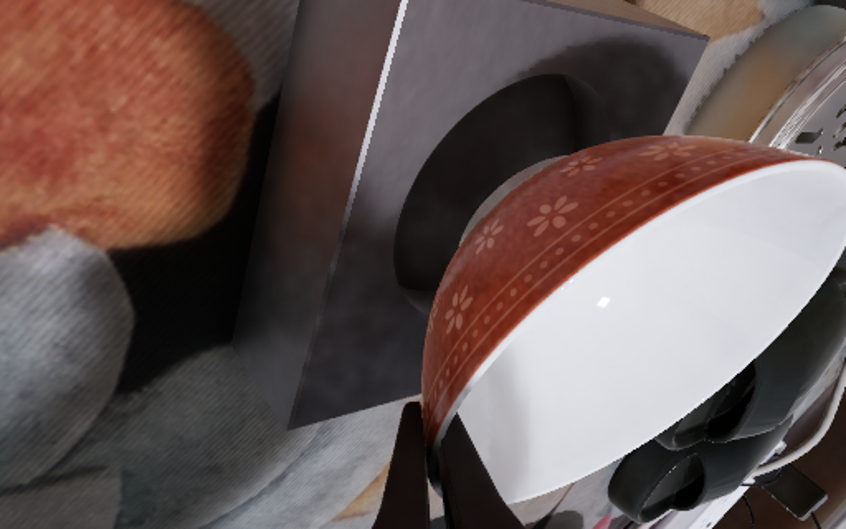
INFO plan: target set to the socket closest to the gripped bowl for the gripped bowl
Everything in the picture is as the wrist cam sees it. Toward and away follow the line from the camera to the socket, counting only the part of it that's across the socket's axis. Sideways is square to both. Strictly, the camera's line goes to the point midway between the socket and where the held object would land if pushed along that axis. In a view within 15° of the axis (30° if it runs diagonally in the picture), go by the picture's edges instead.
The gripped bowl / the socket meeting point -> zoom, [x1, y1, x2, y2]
[260, 0, 760, 500]
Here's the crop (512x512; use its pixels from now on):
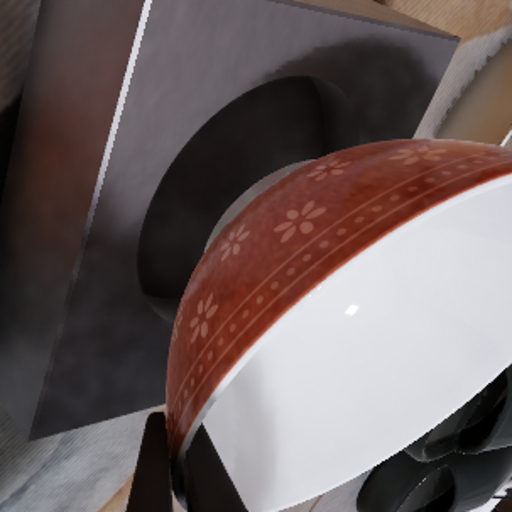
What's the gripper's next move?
Tilt the gripped bowl's tail end 10 degrees toward the top of the picture, pivoting on its leading end. Move the gripped bowl 4 mm to the near side. Then push it straight in.
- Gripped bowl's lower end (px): (278, 230)
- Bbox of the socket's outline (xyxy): [137, 76, 358, 325]
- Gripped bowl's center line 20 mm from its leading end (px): (323, 283)
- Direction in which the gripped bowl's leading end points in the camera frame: [-0.45, -0.68, 0.58]
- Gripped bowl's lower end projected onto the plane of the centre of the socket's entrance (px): (262, 218)
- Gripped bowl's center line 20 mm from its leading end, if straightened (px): (333, 273)
